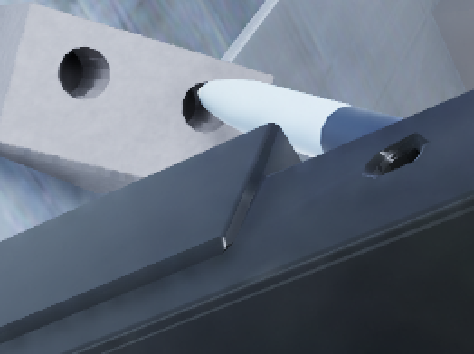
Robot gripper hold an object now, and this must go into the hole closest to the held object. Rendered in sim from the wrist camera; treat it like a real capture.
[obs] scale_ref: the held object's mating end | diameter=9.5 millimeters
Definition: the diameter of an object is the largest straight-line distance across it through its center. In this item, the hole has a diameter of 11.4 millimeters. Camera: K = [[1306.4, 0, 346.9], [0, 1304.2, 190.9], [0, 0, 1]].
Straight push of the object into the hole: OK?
No. Swing the object's rear end 3.9 degrees up in the image, pivoting on its leading end. Move the object 3.2 mm down in the image and 3.7 mm away from the camera. Then push it straight in.

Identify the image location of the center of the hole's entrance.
(205, 107)

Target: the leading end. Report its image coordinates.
(203, 92)

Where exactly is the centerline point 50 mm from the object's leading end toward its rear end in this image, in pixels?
(294, 119)

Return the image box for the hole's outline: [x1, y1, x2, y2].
[182, 82, 229, 133]

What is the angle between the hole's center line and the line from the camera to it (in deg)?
21.1 degrees

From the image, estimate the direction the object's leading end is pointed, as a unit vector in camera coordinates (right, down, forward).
[-0.43, -0.17, 0.89]

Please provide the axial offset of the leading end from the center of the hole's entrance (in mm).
7.4 mm

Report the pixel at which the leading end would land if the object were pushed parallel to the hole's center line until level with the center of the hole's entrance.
(191, 91)
